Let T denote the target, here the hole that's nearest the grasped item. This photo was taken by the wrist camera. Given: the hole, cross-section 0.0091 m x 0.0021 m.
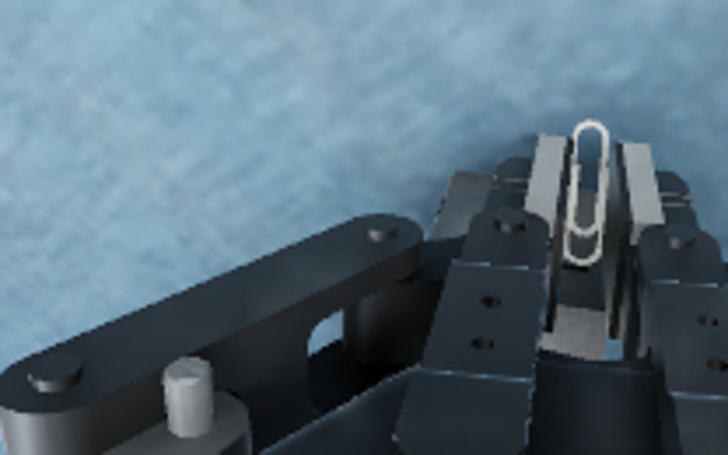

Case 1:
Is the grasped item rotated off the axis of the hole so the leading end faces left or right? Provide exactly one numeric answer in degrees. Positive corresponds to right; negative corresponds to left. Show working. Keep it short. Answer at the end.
Leading end at (580,264)
20 mm back along its center line: (590,165)
If it were straight, that would be at (596,175)
The difference has a component of 7.3 px left
At about 5.23 px/mm, that's 7.3 / 5.23 = 1.4 mm
Its tail end leans asin(1.4 / 20) = 4° that way, so its leading end points right
Answer: 4
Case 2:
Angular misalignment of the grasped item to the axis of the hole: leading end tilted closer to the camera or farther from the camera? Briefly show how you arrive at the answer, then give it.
If it were straight, the grasped item would be seen about 58° from end-on
It's seen about 77° from end-on
Its tail end leans 77 - 58 = 19° farther from the camera, so its leading end points closer to the camera
Answer: closer
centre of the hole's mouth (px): (565,266)
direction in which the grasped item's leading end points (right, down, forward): [-0.09, 0.98, 0.19]
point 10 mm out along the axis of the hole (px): (573,223)
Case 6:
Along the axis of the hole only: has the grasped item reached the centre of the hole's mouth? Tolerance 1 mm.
yes
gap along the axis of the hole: 0.9 mm
